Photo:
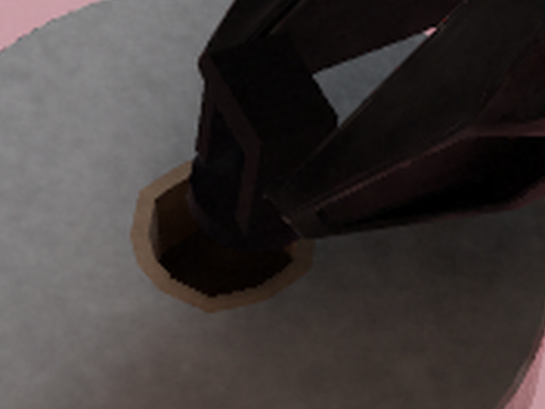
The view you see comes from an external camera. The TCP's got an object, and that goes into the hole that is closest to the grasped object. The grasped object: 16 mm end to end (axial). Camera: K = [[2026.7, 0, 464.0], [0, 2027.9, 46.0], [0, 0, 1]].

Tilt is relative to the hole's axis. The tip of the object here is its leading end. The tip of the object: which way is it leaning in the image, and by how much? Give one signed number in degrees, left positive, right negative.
7°

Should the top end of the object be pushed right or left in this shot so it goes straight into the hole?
Left.

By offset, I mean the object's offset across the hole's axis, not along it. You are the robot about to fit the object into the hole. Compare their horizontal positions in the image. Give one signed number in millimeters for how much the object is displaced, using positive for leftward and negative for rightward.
-2.6 mm

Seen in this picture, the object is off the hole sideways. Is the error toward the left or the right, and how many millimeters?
Toward the right, 2.6 mm

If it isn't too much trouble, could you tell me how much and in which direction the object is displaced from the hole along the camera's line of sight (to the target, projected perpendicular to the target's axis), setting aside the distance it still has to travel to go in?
3.2 mm toward the camera
